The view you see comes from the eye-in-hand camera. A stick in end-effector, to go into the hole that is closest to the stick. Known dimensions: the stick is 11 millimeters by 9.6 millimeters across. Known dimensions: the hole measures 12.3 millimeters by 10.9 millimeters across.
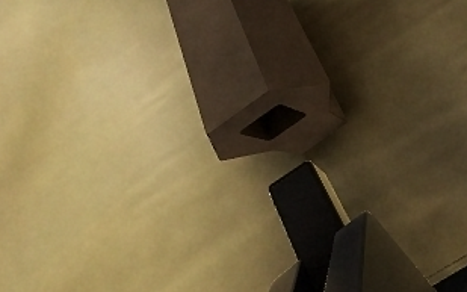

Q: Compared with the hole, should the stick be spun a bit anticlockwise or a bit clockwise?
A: anticlockwise

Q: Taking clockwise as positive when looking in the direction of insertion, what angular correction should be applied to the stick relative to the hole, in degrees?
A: -13°

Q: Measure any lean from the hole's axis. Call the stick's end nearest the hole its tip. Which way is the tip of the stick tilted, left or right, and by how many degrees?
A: Left, 3 degrees

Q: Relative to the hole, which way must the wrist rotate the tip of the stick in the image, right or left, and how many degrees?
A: Right, 3 degrees

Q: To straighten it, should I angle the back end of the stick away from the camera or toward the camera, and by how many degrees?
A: Away from the camera, 4 degrees

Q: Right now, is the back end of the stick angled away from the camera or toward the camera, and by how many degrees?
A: Toward the camera, 4 degrees
